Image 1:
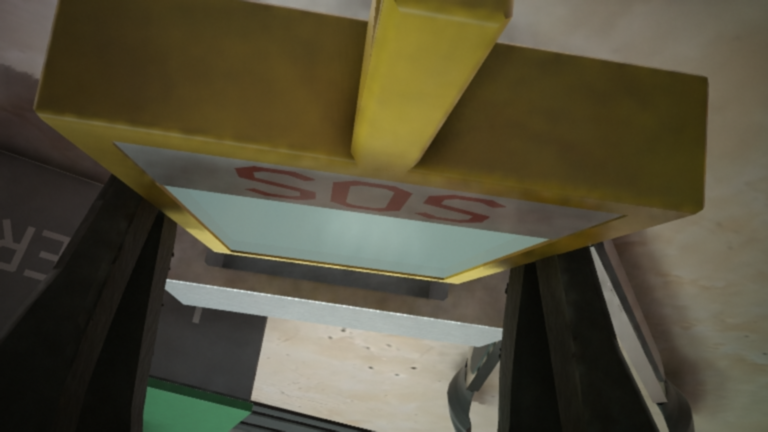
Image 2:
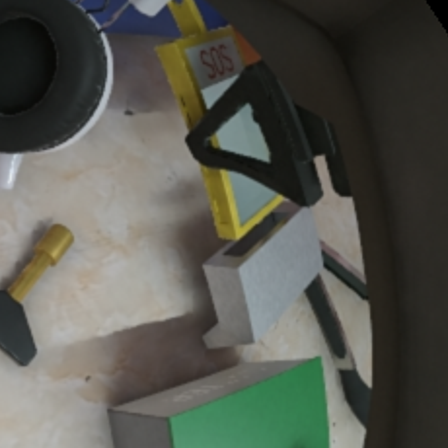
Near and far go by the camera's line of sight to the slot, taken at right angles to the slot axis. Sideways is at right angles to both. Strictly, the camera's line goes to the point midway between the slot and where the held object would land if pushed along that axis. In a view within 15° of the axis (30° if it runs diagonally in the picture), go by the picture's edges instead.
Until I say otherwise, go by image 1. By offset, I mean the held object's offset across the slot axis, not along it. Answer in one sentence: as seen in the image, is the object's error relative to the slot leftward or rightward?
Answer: Its error is rightward.
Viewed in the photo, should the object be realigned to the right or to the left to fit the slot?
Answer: Left
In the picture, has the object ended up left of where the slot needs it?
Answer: No
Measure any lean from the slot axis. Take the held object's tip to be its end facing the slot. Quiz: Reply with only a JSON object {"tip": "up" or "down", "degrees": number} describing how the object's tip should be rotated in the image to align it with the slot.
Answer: {"tip": "down", "degrees": 6.3}
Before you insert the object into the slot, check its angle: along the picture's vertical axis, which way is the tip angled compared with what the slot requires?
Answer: Up
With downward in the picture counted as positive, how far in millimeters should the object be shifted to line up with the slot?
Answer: +2 mm
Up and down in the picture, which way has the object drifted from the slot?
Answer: Up
